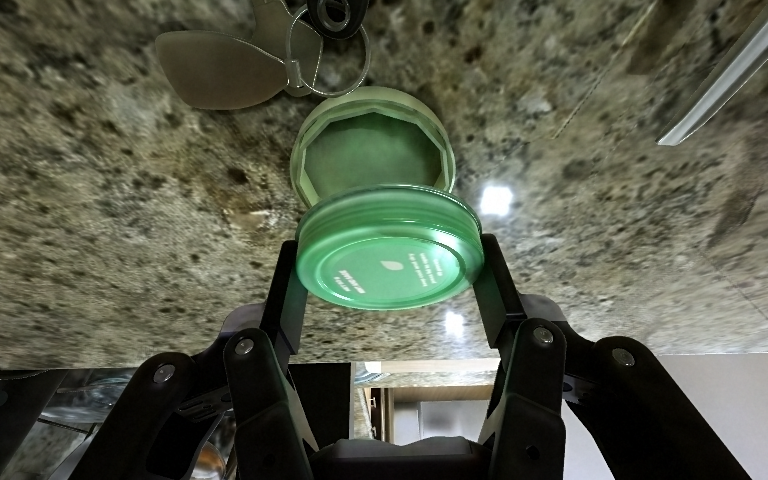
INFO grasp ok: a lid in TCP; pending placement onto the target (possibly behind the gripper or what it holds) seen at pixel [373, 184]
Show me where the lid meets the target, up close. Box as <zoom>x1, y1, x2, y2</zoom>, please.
<zoom>230, 0, 600, 370</zoom>
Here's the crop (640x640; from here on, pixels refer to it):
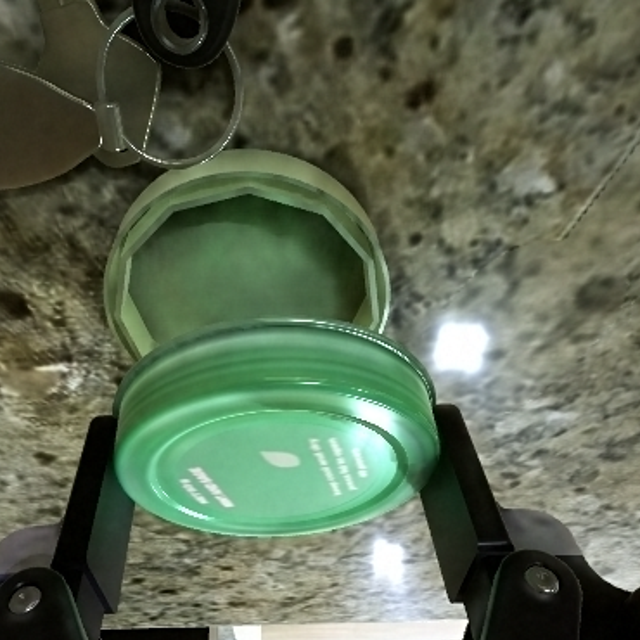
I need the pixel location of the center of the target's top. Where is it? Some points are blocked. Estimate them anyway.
(248, 319)
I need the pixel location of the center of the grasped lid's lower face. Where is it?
(274, 424)
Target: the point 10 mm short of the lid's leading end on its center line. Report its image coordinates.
(276, 462)
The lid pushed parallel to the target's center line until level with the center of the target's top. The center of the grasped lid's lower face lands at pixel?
(271, 365)
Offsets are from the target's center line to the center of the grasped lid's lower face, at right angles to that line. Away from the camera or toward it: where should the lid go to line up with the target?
Toward it
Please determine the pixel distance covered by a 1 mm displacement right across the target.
4.2
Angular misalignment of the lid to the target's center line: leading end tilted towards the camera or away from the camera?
towards
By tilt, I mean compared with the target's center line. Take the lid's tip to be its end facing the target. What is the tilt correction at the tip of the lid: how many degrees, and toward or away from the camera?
9° away from the camera
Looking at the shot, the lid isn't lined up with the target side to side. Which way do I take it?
Left
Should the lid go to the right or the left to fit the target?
It should go to the left.
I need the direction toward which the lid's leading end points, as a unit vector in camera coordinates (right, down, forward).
[-0.03, -0.83, 0.56]
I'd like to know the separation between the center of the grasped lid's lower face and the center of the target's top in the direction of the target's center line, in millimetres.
20.6 mm
